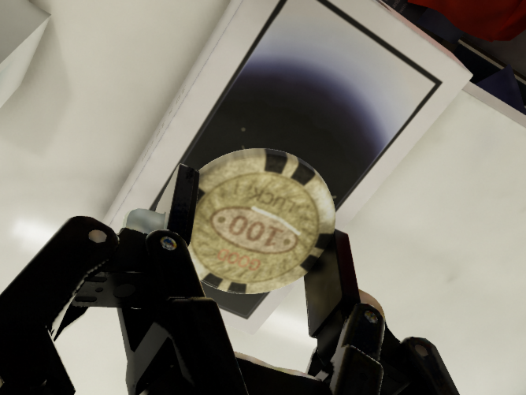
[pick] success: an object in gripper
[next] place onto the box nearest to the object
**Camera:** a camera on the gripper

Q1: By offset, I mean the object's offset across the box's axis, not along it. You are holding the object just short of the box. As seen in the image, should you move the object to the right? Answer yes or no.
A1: Yes
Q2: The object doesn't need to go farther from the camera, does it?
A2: Yes, it does.
